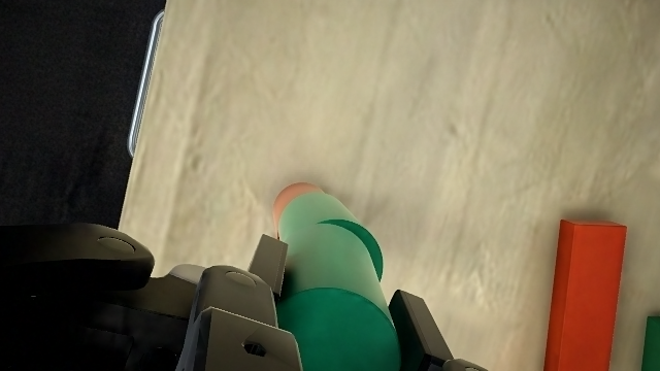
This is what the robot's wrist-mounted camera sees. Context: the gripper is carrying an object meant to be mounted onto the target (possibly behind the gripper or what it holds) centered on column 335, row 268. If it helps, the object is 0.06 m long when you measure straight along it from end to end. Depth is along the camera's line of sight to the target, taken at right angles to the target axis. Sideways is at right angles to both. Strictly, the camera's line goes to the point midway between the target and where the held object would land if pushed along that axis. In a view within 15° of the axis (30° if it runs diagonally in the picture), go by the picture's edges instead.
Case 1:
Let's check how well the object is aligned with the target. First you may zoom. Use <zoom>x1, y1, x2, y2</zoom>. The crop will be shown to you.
<zoom>200, 151, 420, 371</zoom>
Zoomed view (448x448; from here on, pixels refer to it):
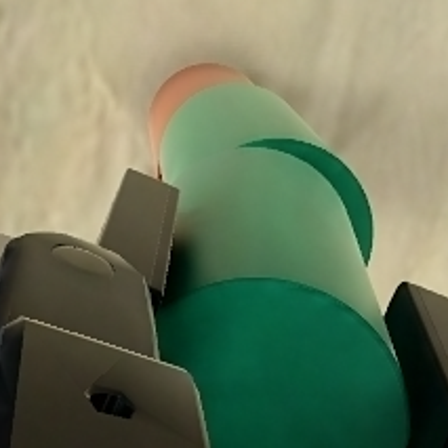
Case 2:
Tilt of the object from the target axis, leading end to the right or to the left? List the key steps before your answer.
Leading end at (250, 245)
50 mm back along its center line: (254, 387)
If it were straight, that would be at (309, 383)
The difference has a component of 51.1 px to the left
At about 9.85 px/mm, that's 51.1 / 9.85 = 5.2 mm
Its rear end leans asin(5.2 / 50) = 6° that way, so its leading end points to the right
Final answer: right
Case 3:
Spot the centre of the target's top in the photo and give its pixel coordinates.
(276, 237)
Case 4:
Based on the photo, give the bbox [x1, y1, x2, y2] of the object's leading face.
[149, 146, 352, 342]
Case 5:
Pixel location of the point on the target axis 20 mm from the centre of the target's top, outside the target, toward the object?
(298, 280)
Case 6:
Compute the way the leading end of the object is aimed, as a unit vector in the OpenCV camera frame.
[-0.02, -0.14, 0.99]
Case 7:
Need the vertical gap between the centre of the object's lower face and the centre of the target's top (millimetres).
1.8 mm
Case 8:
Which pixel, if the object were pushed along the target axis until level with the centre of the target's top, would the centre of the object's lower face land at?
(249, 242)
